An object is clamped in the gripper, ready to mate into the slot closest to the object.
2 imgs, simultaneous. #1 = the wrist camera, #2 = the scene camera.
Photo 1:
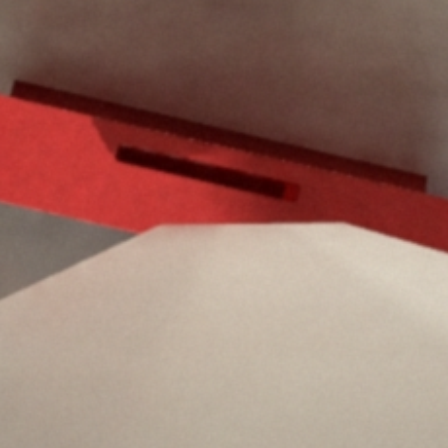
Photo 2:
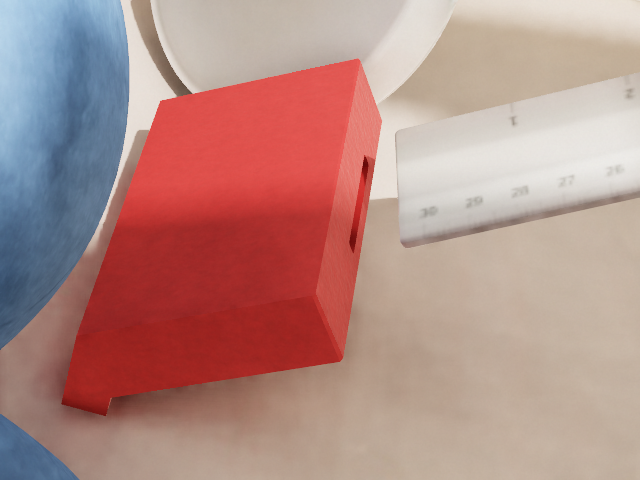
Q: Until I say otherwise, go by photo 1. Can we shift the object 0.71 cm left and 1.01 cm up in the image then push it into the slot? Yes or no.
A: No. Tilt the object's back end 3° right, pivoting on its leading end. Roll it 14° clockwise, as seen from its back end. Then make that move, and push it straight in.
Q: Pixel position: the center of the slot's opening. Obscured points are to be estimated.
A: (207, 172)
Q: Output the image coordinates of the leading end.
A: (252, 231)
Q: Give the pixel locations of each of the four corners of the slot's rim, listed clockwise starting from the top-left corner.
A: (118, 142), (301, 184), (297, 203), (113, 160)
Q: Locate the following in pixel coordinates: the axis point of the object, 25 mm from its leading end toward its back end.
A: (253, 234)
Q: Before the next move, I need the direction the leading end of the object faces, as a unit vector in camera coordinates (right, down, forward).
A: [0.01, 0.00, 1.00]
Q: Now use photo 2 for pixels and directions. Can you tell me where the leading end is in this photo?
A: (397, 188)
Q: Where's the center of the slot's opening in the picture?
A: (359, 202)
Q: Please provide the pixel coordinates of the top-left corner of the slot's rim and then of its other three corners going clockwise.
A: (364, 153), (368, 164), (353, 255), (348, 243)
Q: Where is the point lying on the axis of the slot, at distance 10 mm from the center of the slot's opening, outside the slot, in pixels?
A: (401, 194)
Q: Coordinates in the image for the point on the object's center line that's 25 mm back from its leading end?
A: (509, 163)
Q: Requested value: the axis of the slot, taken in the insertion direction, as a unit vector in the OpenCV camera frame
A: [-0.94, 0.17, 0.29]
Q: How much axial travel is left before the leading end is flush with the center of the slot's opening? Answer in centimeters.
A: 1.25 cm
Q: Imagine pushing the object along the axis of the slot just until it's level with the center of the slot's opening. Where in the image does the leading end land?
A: (343, 199)
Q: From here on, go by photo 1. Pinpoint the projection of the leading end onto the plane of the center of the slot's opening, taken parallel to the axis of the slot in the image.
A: (247, 229)
